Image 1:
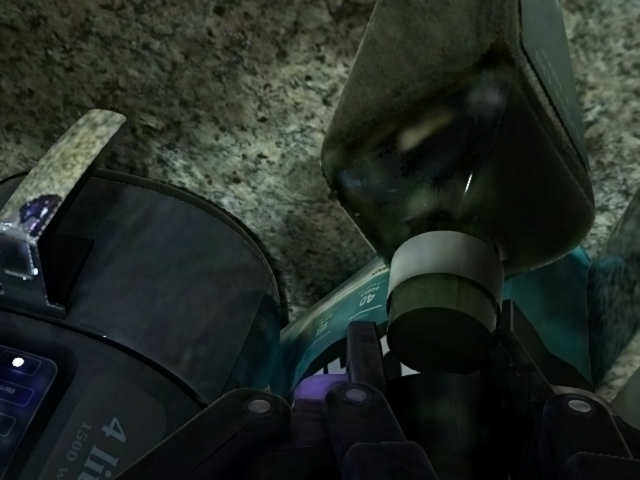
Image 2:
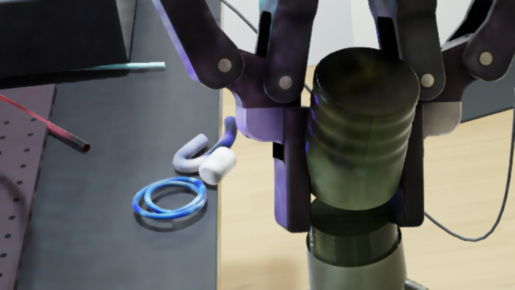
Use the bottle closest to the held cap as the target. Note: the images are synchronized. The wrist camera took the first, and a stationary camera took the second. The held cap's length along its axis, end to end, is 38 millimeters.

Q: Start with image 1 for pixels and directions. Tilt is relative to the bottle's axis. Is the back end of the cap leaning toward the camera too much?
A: No
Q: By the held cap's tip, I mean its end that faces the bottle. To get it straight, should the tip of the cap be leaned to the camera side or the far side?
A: Lean it 14° to the far side.
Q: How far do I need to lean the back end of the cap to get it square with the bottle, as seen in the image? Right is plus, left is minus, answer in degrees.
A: -8°
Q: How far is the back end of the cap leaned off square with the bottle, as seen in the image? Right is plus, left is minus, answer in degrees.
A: 8°
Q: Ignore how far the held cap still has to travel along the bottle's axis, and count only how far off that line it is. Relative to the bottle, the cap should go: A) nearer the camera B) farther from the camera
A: A
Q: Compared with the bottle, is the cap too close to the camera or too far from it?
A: Too far
